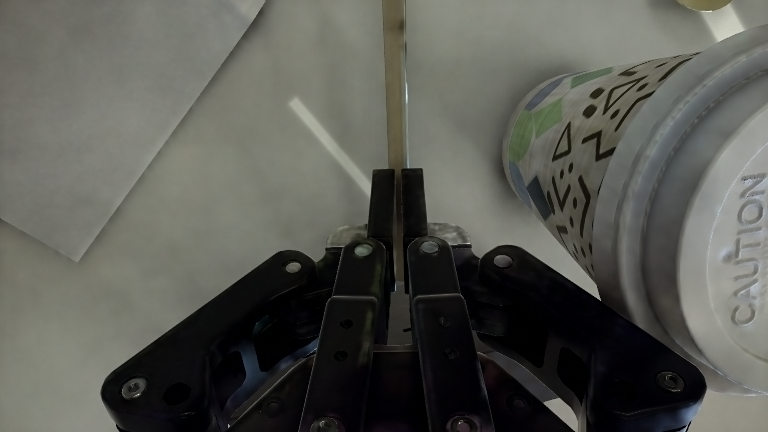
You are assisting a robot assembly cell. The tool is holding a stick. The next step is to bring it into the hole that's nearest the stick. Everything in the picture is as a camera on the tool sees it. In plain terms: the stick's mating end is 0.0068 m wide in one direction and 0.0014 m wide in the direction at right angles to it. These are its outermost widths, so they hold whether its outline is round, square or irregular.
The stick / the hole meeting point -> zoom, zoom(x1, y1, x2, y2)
zoom(340, 200, 520, 380)
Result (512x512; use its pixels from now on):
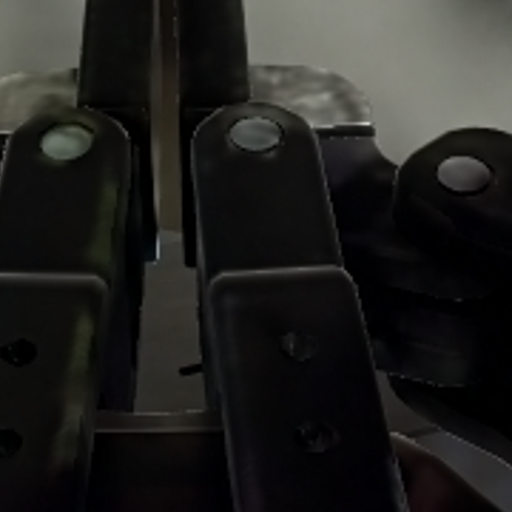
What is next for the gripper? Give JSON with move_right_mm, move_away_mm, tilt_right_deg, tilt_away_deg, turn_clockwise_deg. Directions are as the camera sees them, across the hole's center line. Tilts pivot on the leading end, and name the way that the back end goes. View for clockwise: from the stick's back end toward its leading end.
{"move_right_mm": 0.7, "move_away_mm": -2.0, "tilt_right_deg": -8, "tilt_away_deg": 6, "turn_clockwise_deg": -32}
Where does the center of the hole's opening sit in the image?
(208, 365)
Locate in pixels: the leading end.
(176, 230)
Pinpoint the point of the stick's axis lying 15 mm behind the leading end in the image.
(173, 119)
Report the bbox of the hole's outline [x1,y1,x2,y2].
[177, 354, 240, 377]
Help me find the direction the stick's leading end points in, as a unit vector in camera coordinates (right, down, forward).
[0.04, 0.92, 0.39]
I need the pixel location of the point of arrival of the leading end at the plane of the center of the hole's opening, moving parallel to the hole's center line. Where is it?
(201, 359)
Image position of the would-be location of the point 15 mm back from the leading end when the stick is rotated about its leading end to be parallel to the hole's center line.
(154, 117)
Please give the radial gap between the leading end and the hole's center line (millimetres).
2.1
